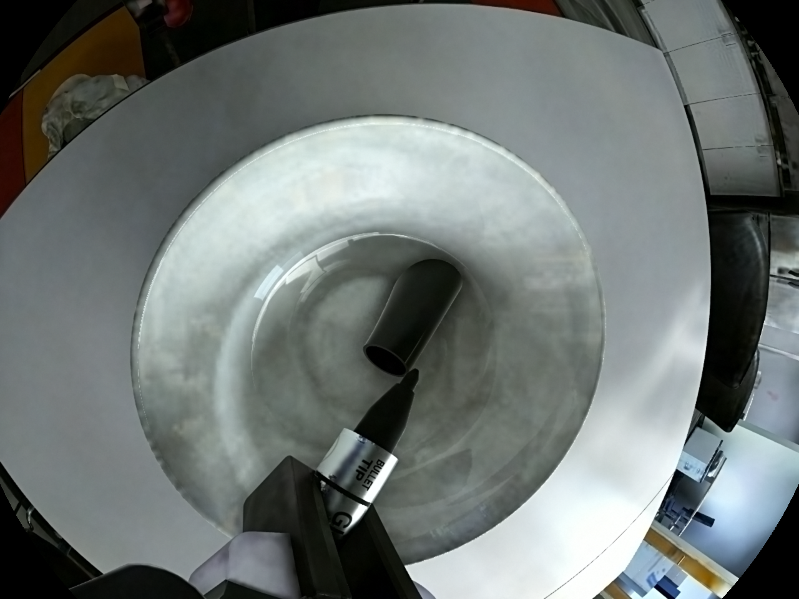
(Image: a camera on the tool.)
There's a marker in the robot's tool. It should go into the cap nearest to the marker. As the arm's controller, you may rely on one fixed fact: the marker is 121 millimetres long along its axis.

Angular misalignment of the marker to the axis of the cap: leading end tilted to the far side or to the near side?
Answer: Near side
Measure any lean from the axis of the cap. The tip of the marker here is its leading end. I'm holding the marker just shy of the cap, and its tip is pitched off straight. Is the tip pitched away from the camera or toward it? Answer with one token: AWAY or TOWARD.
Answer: TOWARD
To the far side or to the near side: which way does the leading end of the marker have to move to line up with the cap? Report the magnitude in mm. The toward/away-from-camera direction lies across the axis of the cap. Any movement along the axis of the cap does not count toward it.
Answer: Far side, 8 mm
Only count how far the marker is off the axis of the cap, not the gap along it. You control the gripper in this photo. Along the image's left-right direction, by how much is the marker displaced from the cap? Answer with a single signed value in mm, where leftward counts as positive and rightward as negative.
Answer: -9 mm
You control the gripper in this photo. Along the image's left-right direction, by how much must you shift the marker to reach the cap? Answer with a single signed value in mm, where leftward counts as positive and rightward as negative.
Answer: +9 mm
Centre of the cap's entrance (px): [385, 361]
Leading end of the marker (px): [416, 369]
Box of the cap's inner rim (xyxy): [365, 346, 405, 375]
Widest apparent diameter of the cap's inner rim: 46 px
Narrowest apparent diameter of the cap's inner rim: 19 px
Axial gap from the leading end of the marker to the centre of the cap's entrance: 1 mm
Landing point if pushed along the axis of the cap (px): [418, 366]
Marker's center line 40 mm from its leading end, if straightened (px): [337, 501]
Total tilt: 4 deg
